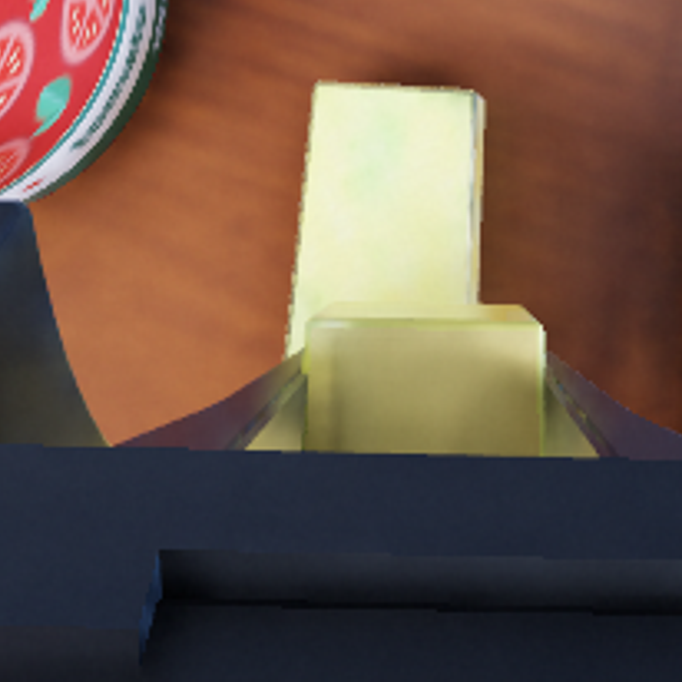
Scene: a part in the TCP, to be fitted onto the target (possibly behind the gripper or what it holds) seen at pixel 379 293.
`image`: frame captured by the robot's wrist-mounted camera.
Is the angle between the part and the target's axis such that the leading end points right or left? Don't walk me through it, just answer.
left
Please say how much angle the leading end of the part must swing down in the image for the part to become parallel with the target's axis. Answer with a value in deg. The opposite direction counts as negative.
-3
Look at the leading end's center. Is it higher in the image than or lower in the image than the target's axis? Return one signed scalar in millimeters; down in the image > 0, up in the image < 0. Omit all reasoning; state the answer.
14.7
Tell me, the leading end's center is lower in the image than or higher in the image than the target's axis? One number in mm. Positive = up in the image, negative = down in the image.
-14.7
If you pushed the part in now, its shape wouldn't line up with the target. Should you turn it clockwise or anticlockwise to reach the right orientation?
Turn it clockwise.
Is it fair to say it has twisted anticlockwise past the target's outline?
Yes
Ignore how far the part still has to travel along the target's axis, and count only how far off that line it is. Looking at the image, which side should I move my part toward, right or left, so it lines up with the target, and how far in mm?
Left, 9.3 mm
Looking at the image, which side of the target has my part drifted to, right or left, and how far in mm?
Right, 9.3 mm
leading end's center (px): (424, 437)
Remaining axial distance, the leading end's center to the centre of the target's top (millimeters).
Unclear from nearly end-on: about 4 to 24 mm. A side view would help.
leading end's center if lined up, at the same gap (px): (362, 307)
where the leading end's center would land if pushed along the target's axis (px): (436, 409)
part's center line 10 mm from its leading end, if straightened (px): (416, 456)
